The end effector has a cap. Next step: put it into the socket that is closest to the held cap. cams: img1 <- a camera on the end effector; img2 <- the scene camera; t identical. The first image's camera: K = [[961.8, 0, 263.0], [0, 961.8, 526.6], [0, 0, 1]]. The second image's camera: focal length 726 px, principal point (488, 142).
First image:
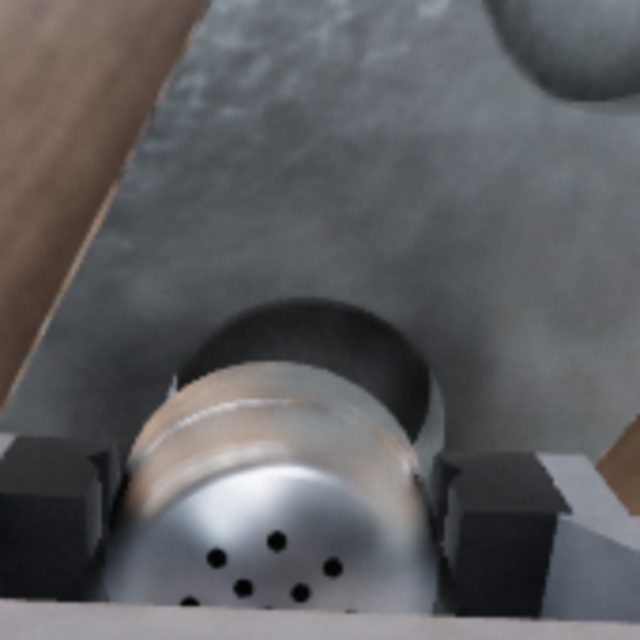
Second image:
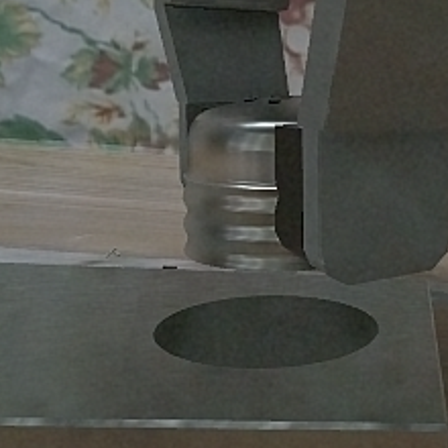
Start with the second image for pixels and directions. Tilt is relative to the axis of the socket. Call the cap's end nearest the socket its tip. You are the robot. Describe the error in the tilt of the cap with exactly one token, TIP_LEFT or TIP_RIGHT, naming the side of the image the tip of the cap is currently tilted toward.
TIP_RIGHT

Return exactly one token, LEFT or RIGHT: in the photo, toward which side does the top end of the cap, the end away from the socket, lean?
LEFT

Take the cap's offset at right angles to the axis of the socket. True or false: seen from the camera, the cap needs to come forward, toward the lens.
False

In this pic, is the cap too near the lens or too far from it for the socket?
Too near
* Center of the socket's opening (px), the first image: (303, 435)
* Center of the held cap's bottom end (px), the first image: (272, 508)
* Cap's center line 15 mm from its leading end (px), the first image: (270, 575)
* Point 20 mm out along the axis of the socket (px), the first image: (304, 515)
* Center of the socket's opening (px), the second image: (270, 326)
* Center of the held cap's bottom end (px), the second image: (298, 241)
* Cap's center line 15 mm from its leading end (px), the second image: (297, 144)
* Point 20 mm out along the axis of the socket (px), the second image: (277, 200)
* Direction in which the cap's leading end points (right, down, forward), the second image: [-0.02, 0.99, 0.10]
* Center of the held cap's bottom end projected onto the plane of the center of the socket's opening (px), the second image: (294, 330)
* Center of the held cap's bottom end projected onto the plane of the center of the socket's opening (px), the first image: (275, 453)

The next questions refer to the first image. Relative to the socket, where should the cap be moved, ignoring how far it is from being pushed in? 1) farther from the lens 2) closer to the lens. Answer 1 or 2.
2

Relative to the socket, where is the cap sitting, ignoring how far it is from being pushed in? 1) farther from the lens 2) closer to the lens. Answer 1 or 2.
1

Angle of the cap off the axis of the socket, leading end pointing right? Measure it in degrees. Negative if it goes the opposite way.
-1
